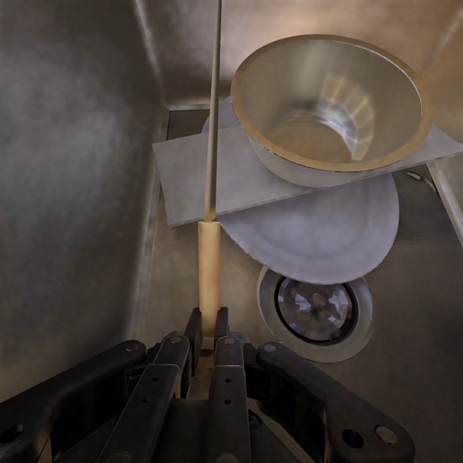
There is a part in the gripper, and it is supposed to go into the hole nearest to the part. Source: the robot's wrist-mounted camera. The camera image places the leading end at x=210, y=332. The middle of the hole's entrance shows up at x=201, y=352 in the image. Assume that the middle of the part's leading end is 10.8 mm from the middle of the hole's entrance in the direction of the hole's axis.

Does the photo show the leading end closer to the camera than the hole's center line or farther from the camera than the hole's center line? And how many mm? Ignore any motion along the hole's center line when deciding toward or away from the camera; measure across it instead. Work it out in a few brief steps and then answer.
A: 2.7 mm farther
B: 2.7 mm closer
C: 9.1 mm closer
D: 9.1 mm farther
Leading end at x=210, y=332, hole at x=201, y=352
Gap along the axis ≈ 10.8 mm
Pushed straight in, it lands at x=210, y=350
Its miss has a component of 1.7 px farther from the camera
Scale that way ≈ 0.64 px/mm
Offset = 1.7 / 0.64 = 2.7 mm
Final answer: A
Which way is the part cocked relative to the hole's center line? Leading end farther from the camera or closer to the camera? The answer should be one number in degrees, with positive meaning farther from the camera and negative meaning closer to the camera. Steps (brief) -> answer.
If it were straight, the part would be seen about 73° from end-on
It's seen about 59° from end-on
Its rear end leans 73 - 59 = 14° closer to the camera, so its leading end points farther from the camera
Final answer: +14
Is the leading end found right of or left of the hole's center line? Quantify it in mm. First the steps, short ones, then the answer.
Leading end at x=210, y=332, hole at x=201, y=352
Gap along the axis ≈ 10.8 mm
Pushed straight in, it lands at x=210, y=350
Its miss has a component of 8.5 px right
Scale that way ≈ 1.61 px/mm
Offset = 8.5 / 1.61 = 5.3 mm
Final answer: 5.3 mm right
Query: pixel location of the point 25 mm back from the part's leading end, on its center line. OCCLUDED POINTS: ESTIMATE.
x=210, y=295
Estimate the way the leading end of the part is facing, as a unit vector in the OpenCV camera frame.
[-0.03, 0.99, 0.15]
